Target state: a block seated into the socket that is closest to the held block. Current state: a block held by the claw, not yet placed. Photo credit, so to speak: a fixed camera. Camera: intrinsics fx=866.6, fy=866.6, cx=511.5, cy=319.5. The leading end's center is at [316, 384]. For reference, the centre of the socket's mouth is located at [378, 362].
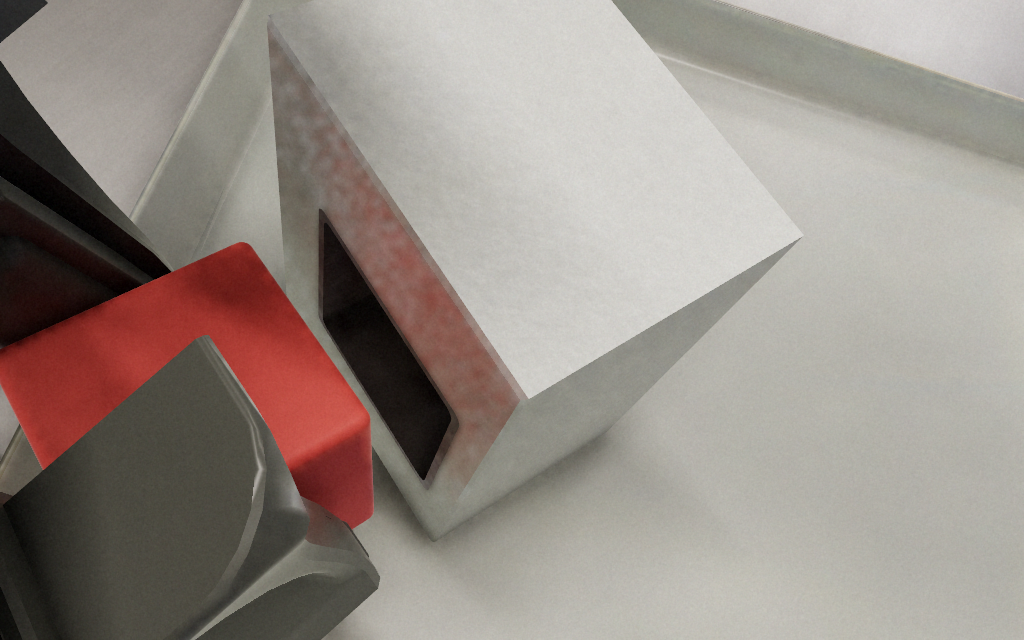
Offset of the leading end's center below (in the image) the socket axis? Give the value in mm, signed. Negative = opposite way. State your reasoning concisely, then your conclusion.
Leading end at [316, 384], socket at [378, 362]
Gap along the axis ≈ 11.3 mm
Pushed straight in, it lands at [378, 351]
Its miss has a component of 9.1 px up in the image
Scale that way ≈ 6.06 px/mm
Offset = 9.1 / 6.06 = 1.5 mm
Answer: -1.5

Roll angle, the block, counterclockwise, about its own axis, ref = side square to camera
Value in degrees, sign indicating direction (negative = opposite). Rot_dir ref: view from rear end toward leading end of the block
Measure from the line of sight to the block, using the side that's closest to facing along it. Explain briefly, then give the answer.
Across its leading end, its midline runs from [261, 303] to [376, 472]
Square to the camera, that would run from [261, 284] to [371, 482]
So it's rolled about 27° counterclockwise
Answer: 27

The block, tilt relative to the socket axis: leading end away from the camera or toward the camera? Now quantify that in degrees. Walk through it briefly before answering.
If it were straight, the block would be seen about 80° from end-on
It's seen about 79° from end-on
Its rear end leans 80 - 79 = 1° toward the camera, so its leading end points away from the camera
Answer: away, 1°

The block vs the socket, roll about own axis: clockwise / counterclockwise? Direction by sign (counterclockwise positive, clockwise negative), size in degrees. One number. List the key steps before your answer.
Across its leading end, its midline runs from [261, 303] to [376, 472]
Matched to the socket, that would run from [259, 295] to [376, 478]
So it's rolled about 9° counterclockwise
Answer: 9

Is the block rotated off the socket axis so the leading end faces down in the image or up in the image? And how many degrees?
up, 1°

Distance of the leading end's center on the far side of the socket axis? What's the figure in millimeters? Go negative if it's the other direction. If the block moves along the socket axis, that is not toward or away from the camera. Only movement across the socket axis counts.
-3.7

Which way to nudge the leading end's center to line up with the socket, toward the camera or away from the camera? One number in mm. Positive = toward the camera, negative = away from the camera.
-3.7
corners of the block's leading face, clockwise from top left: [245, 233], [375, 417], [378, 515], [274, 360]
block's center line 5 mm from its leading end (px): [287, 399]
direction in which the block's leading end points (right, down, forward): [0.80, -0.45, 0.40]
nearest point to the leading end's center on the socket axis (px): [317, 394]
